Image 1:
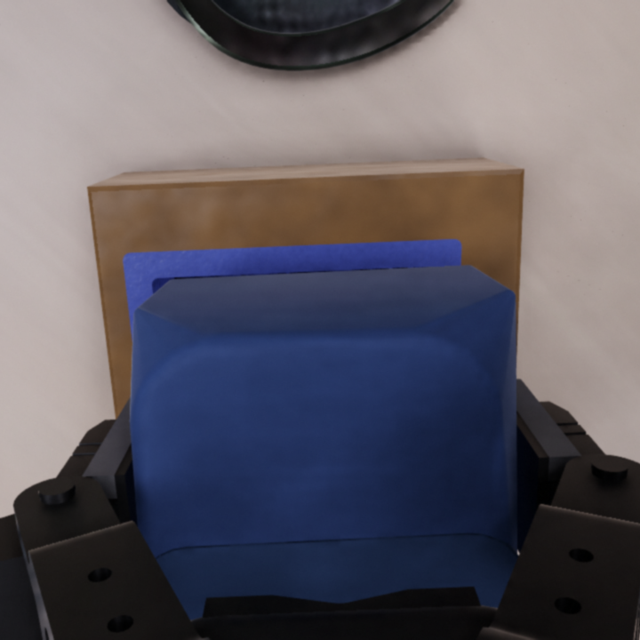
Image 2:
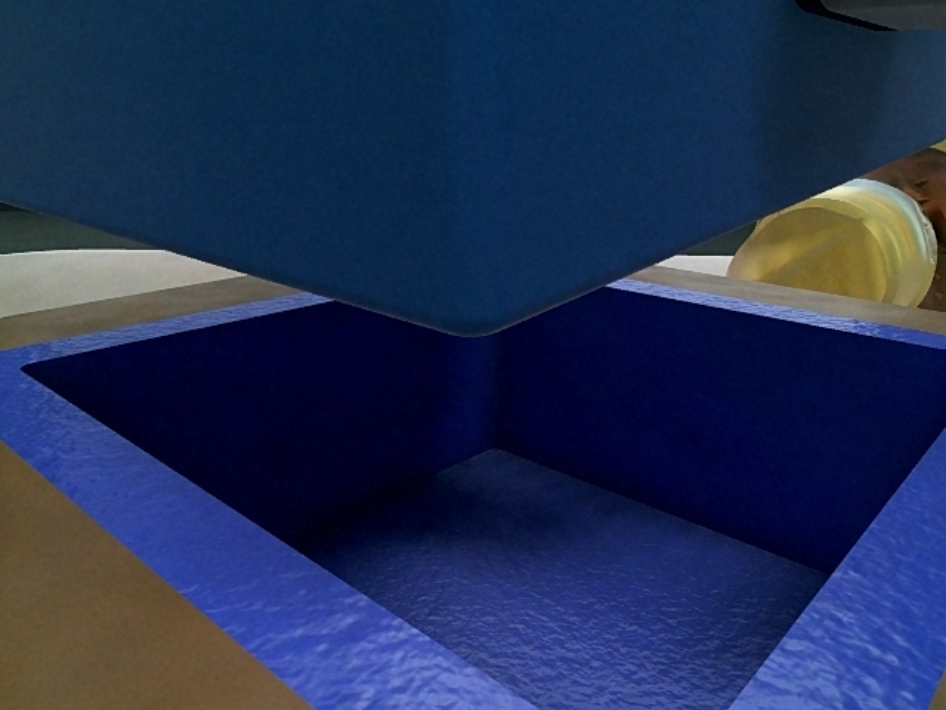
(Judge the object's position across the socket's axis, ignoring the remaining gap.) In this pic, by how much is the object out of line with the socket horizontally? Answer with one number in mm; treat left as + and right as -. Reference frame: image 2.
+7.4 mm

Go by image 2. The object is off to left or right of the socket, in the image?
Left

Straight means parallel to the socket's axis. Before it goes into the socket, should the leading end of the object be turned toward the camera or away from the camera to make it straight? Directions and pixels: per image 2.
toward

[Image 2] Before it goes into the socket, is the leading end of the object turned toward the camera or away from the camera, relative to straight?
away

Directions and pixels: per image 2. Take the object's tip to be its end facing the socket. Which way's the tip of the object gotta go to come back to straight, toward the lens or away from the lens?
Toward

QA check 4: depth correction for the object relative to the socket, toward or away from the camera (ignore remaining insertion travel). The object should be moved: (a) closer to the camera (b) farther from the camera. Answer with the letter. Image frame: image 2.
a

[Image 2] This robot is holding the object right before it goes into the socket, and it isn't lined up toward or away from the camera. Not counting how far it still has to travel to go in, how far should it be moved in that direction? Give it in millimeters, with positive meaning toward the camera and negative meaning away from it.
+0.8 mm

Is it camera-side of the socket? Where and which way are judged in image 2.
No.

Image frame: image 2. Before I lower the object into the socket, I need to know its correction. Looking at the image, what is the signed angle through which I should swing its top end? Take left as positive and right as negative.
-2°

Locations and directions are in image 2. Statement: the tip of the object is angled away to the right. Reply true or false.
true
